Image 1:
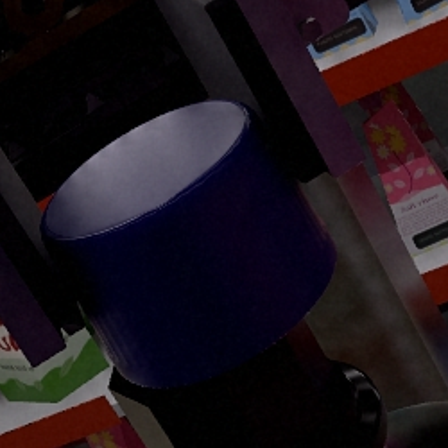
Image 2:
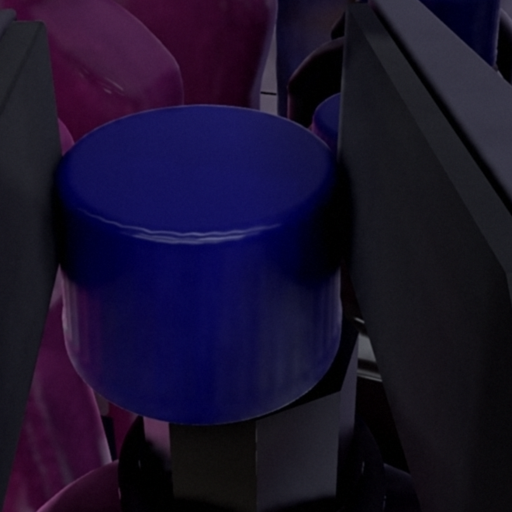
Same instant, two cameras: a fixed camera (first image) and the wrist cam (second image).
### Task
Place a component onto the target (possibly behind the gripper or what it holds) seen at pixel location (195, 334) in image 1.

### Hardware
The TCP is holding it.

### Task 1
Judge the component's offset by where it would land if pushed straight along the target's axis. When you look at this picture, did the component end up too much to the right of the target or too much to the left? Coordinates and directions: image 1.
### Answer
right
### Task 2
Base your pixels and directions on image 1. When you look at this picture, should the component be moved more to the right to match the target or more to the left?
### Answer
left
